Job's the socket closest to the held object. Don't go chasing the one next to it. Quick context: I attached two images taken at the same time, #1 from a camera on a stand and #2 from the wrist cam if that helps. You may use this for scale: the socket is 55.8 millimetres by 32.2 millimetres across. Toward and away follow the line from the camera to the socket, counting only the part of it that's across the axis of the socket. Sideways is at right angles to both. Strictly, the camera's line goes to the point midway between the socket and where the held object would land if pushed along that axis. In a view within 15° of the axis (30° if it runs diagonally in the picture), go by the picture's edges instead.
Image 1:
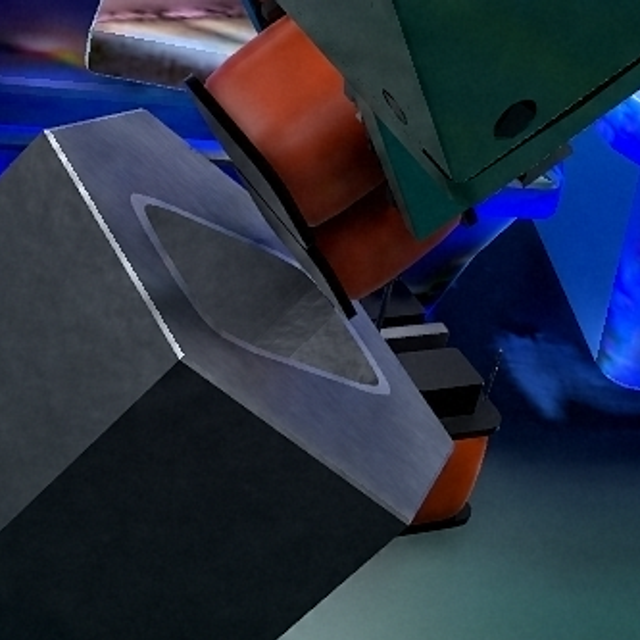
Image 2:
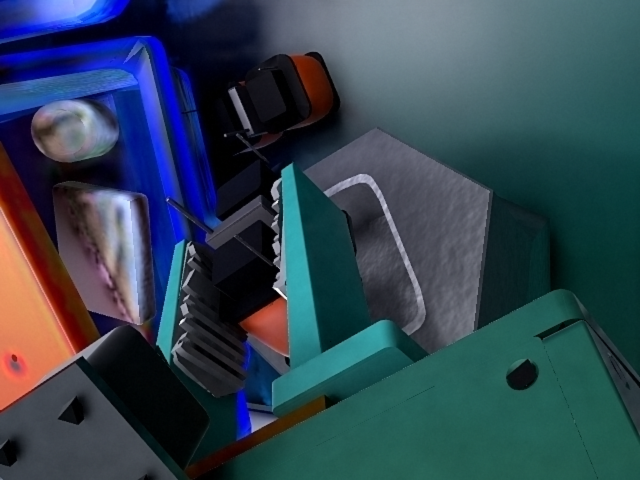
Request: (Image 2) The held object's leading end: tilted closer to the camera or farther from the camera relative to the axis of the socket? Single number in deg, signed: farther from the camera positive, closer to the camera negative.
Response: -20
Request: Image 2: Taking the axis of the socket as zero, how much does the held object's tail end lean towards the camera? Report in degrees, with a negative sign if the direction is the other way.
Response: -20
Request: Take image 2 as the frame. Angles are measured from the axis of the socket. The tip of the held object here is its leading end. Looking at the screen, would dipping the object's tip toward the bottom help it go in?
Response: No
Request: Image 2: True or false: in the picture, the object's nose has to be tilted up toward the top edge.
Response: True
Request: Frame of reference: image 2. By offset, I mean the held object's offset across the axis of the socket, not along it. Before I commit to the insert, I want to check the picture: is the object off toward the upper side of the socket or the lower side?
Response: It's off toward the lower side in the picture.
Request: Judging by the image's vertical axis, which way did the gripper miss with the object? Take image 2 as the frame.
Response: Down
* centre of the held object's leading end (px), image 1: (268, 206)
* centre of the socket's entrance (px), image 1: (267, 298)
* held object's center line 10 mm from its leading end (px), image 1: (315, 171)
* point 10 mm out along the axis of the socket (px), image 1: (306, 260)
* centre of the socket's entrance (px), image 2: (353, 264)
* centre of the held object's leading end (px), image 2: (321, 286)
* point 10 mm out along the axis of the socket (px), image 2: (339, 255)
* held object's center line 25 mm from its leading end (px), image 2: (268, 243)
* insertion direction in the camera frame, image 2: [0.49, 0.32, 0.81]
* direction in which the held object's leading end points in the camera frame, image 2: [0.63, 0.54, 0.56]
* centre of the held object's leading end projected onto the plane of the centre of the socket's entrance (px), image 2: (340, 296)
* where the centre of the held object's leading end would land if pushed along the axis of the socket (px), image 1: (219, 254)
